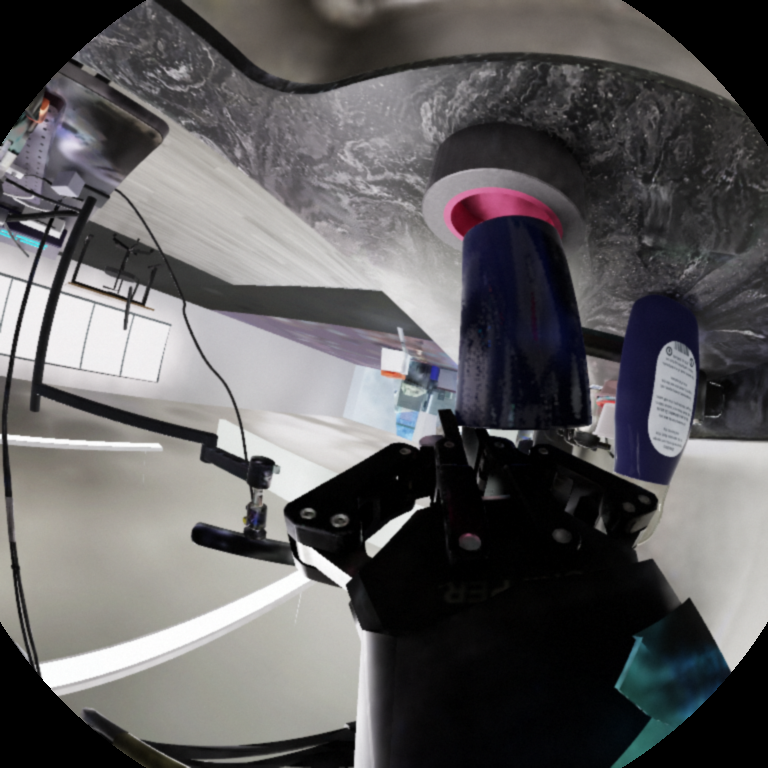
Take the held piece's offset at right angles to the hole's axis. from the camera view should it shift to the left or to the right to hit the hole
to the left
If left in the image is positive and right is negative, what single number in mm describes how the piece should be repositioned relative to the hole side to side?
+6.2 mm
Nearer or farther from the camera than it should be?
nearer
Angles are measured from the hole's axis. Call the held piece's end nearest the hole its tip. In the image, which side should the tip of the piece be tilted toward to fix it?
Right
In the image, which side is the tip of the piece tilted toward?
Left
